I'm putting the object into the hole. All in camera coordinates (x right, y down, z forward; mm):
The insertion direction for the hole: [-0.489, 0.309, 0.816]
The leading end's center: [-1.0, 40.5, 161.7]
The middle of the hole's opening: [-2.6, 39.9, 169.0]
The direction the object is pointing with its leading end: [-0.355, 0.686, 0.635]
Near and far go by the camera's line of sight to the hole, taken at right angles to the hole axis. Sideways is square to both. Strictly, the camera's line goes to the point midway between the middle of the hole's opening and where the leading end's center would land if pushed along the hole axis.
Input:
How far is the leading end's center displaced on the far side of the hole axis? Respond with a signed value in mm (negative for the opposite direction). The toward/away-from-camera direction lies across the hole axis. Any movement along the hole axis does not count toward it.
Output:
-2

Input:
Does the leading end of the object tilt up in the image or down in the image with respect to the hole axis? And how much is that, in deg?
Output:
25.4° down

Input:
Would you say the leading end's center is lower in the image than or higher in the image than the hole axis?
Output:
Lower
